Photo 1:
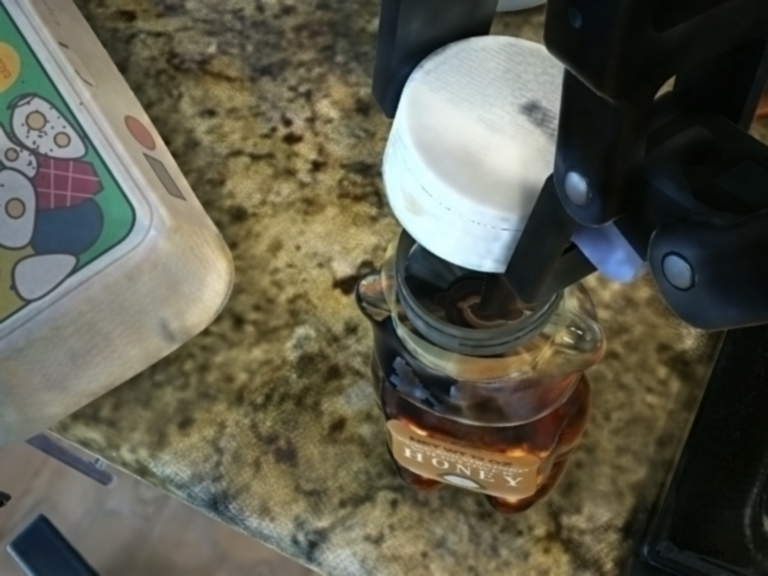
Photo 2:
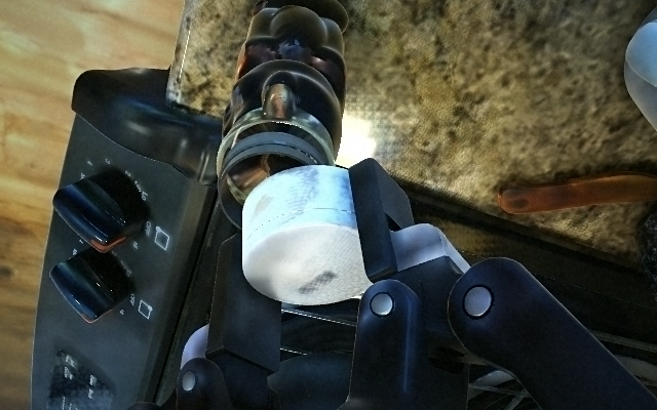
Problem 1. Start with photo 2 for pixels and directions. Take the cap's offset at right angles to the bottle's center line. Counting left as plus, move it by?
12.5 mm
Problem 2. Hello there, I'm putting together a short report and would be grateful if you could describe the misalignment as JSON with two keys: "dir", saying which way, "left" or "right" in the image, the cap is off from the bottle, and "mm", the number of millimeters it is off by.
{"dir": "right", "mm": 12.5}
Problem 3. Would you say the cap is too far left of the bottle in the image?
No
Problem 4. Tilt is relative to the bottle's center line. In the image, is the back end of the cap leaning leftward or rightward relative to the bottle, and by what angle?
Rightward, 5°
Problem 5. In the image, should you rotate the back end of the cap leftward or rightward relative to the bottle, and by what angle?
Leftward, 5°
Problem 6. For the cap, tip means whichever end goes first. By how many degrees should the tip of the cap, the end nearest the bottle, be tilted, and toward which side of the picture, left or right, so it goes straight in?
5° to the right
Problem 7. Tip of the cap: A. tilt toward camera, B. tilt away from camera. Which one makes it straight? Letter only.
B
